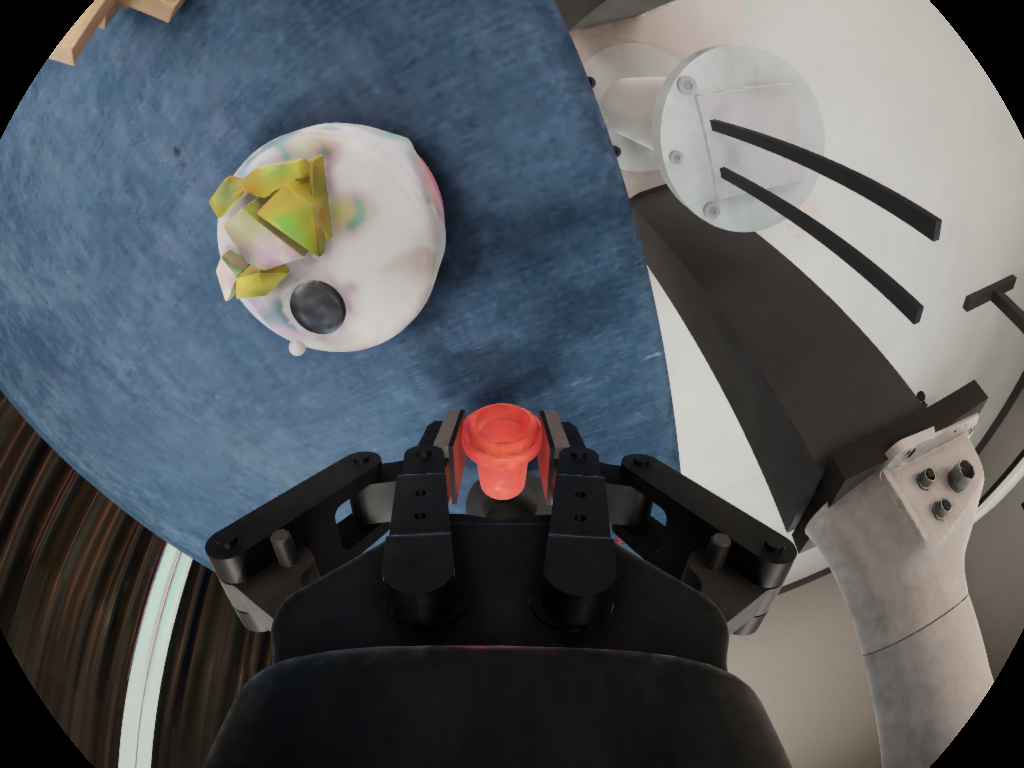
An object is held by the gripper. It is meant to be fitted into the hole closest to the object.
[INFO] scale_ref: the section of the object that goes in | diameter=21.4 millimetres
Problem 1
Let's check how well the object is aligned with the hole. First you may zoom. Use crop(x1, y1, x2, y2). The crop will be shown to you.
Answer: crop(390, 400, 570, 580)
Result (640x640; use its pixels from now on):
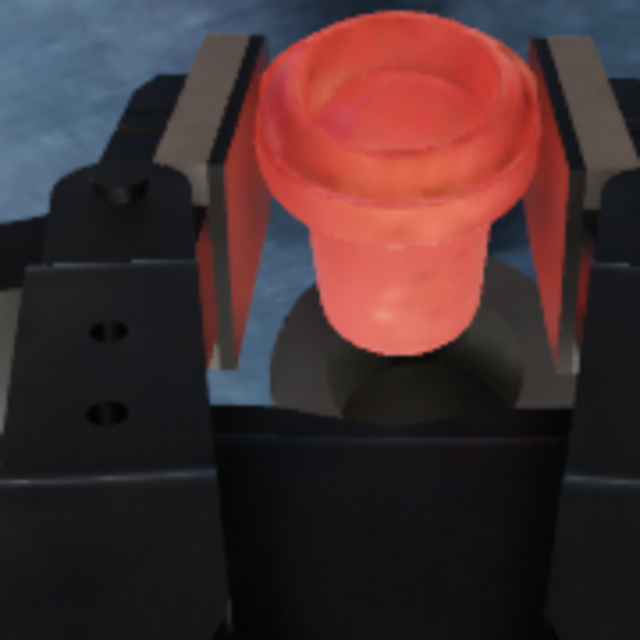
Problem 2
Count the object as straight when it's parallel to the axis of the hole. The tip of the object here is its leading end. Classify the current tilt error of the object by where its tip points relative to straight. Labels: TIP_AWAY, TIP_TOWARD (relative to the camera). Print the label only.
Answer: TIP_TOWARD
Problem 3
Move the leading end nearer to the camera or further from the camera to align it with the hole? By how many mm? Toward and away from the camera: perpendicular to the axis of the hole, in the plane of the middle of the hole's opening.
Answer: further, 0.2 mm
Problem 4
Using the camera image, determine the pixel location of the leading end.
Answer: [400, 302]
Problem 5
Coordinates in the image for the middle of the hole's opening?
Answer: [425, 367]
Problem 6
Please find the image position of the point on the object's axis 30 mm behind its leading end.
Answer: [397, 118]
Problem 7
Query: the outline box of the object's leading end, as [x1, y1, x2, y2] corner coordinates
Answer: [322, 246, 477, 362]
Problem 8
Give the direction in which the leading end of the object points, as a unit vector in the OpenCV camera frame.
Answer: [-0.01, 0.83, 0.56]
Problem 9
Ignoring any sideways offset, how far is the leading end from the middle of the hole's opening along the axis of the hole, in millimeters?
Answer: 16.6 mm
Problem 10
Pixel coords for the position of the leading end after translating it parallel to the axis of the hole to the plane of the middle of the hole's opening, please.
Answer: [401, 369]
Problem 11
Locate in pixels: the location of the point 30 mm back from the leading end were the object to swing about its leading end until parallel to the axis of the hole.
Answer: [397, 149]
